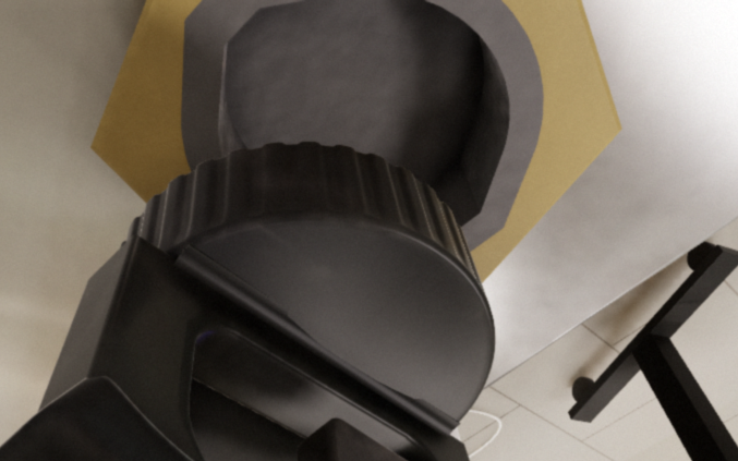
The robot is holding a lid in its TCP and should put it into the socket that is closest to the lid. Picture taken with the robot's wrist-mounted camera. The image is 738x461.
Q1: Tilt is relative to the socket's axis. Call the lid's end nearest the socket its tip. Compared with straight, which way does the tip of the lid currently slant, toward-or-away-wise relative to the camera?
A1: Away from the camera
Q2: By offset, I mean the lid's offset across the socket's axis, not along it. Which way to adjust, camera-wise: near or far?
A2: Near.
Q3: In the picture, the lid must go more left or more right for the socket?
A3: More right
